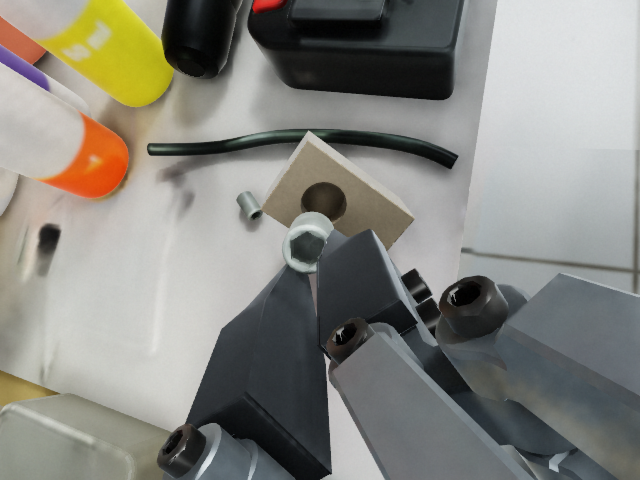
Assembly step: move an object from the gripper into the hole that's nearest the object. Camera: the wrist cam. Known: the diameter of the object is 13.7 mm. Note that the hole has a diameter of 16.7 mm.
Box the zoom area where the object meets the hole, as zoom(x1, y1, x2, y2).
zoom(220, 130, 370, 280)
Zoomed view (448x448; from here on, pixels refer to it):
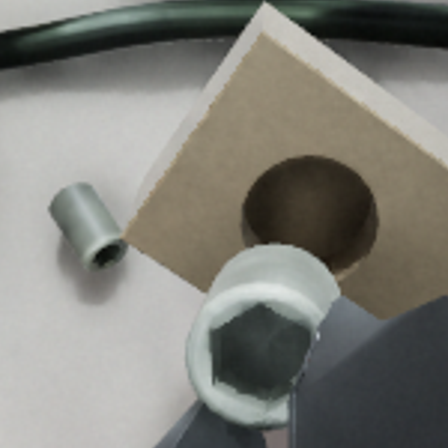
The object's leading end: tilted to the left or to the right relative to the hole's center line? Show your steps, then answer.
Leading end at (275, 307)
10 mm back along its center line: (268, 336)
If it were straight, that would be at (276, 346)
The difference has a component of 7.5 px to the left
At about 10.56 px/mm, that's 7.5 / 10.56 = 0.7 mm
Its back end leans asin(0.7 / 10) = 4° that way, so its leading end points to the right
Final answer: Right
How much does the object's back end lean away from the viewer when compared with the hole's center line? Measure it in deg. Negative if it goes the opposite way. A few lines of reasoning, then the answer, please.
Leading end at (275, 307)
10 mm back along its center line: (268, 336)
If it were straight, that would be at (276, 346)
The difference has a component of 10.8 px toward the viewer
At about 9.69 px/mm, that's 10.8 / 9.69 = 1.1 mm
Its back end leans asin(1.1 / 10) = 6° that way, so its leading end points away from the viewer
Final answer: -6
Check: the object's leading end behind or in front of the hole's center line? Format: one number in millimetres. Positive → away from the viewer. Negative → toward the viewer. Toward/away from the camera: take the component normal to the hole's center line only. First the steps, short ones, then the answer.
Leading end at (275, 307), hole at (309, 223)
Gap along the axis ≈ 22.9 mm
Pushed straight in, it lands at (275, 238)
Its miss has a component of 13.1 px away from the viewer
Scale that way ≈ 7.85 px/mm
Offset = 13.1 / 7.85 = 1.7 mm
Final answer: 1.7
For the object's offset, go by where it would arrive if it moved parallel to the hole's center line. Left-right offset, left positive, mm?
4.3 mm
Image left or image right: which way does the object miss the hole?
Image left
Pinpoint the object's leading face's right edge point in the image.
(342, 305)
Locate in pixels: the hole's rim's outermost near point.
(306, 155)
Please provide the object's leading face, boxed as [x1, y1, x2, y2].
[209, 242, 342, 371]
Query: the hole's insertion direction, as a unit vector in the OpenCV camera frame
[-0.02, -0.39, 0.92]
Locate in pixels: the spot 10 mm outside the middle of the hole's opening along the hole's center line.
(312, 249)
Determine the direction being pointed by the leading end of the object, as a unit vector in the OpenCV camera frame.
[0.05, -0.29, 0.96]
